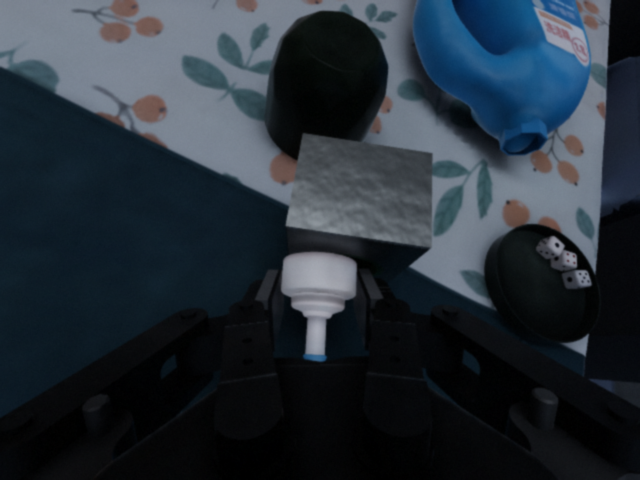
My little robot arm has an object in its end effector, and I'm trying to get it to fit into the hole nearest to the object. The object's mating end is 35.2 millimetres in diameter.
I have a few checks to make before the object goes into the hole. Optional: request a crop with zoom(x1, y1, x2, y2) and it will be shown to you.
zoom(240, 180, 430, 370)
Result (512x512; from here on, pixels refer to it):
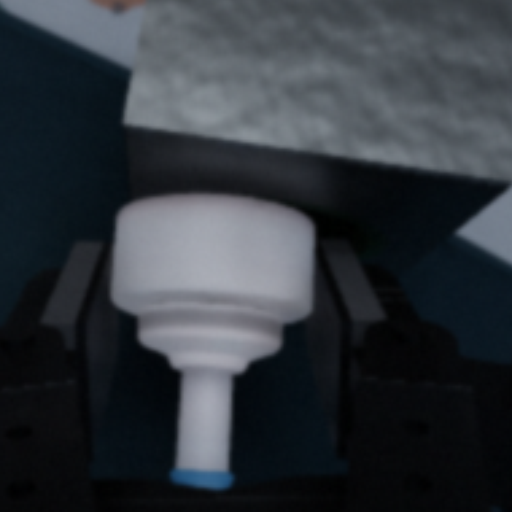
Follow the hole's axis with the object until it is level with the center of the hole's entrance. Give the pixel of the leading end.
(217, 212)
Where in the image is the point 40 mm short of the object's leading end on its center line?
(203, 460)
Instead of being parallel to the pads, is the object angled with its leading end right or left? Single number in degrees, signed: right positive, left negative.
4
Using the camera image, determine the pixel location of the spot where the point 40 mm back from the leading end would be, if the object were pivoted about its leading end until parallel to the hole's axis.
(183, 458)
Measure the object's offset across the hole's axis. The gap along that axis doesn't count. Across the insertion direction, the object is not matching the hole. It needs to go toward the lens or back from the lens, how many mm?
Back from the lens, 9 mm.
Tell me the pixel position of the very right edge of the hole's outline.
(370, 246)
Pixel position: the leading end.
(215, 223)
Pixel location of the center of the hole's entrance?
(271, 234)
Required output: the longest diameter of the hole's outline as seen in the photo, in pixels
198 px
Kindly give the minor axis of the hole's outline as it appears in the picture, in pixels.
56 px
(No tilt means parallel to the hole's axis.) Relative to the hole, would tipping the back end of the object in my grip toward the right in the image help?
No
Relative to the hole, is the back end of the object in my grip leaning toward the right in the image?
Yes
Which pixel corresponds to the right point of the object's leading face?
(314, 227)
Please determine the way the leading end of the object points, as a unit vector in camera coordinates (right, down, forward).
[0.05, -0.94, 0.34]
